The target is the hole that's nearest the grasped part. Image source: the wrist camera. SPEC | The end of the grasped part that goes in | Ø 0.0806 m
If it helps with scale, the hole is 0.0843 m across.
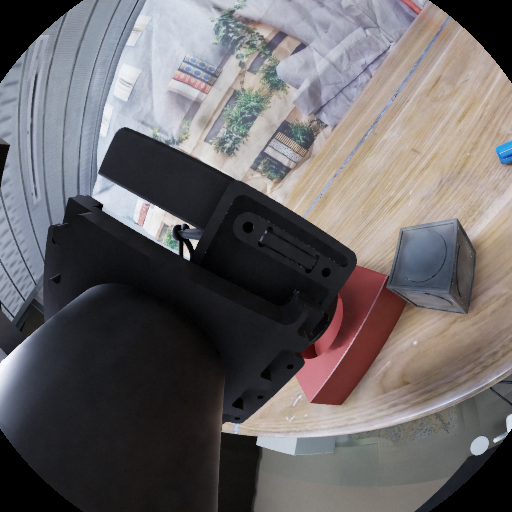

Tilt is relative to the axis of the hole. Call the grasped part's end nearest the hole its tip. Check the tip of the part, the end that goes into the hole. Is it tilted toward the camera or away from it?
Away from it

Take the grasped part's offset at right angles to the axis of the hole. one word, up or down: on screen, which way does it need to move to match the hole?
down

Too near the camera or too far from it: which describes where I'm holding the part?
Too near the camera.

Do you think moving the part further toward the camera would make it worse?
Yes
